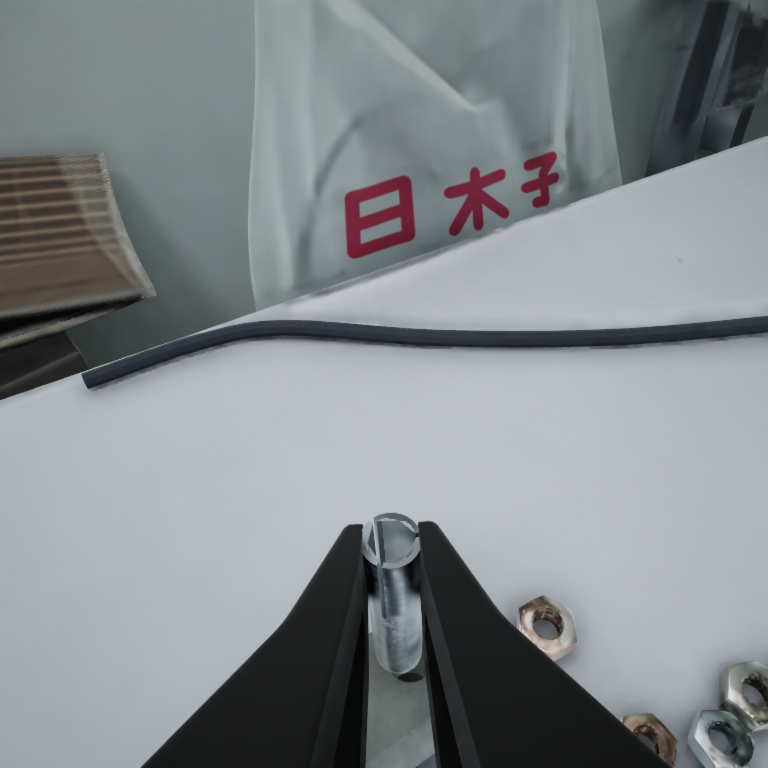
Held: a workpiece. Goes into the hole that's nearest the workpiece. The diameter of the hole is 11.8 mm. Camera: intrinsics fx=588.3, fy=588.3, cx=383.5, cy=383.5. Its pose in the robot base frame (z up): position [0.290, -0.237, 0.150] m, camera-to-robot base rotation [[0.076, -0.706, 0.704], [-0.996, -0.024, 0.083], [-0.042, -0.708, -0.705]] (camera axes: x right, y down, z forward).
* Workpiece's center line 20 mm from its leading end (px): (395, 610)
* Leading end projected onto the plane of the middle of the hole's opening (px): (400, 672)
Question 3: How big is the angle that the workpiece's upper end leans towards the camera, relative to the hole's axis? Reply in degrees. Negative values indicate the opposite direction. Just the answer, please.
0.0
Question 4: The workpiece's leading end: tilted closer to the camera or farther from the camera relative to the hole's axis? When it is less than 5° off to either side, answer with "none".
none
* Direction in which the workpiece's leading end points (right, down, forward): [0.05, 0.71, 0.71]
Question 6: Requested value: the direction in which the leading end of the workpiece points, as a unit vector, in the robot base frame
[0.00, 0.00, -1.00]
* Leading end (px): (398, 649)
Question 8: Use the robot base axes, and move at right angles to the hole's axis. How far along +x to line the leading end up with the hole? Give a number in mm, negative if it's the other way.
4
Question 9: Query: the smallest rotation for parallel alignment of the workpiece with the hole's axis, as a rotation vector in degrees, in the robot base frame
[0, 0, 0]
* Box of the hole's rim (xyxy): [385, 632, 434, 682]
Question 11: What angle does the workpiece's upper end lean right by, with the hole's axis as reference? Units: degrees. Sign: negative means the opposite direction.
-0.3
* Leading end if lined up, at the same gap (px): (408, 632)
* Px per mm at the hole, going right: 4.1
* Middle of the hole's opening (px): (409, 656)
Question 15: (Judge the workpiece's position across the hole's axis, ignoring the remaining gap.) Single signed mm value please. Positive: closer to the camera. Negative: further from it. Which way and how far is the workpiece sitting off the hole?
4
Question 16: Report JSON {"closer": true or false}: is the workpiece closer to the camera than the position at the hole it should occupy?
{"closer": true}
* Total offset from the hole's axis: 4 mm
